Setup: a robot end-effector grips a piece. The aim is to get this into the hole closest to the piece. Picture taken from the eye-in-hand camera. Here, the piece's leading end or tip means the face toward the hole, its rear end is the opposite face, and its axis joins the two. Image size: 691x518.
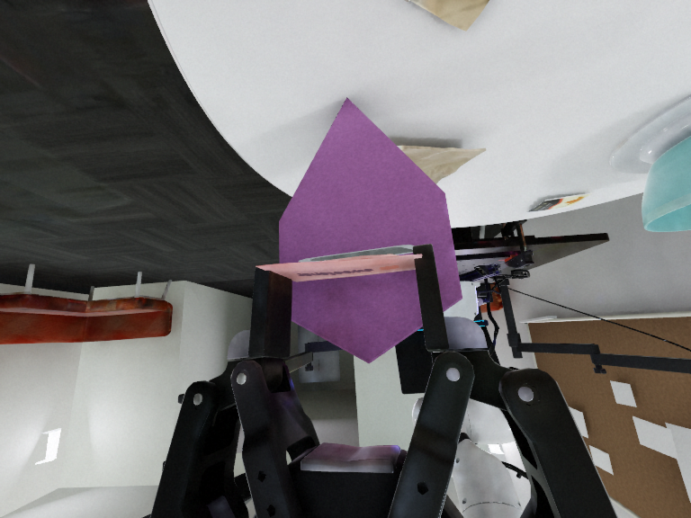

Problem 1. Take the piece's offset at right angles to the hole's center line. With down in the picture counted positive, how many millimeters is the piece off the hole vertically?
18 mm

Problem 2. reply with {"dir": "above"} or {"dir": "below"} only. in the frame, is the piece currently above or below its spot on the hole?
{"dir": "below"}

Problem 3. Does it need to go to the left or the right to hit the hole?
left

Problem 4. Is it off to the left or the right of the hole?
right
